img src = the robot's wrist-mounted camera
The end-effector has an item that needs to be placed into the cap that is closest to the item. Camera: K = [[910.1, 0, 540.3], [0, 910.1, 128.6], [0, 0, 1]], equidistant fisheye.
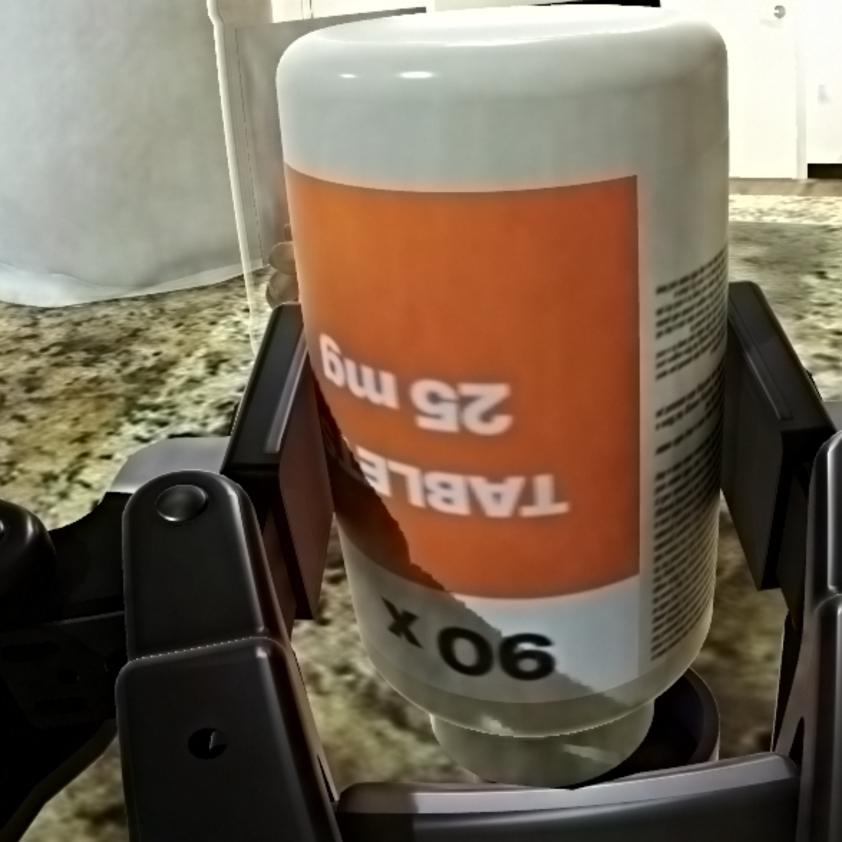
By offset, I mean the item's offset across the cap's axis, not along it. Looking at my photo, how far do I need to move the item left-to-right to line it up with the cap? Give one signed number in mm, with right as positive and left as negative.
+7.8 mm
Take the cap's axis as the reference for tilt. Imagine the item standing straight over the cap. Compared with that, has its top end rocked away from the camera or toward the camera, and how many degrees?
Toward the camera, 2 degrees.
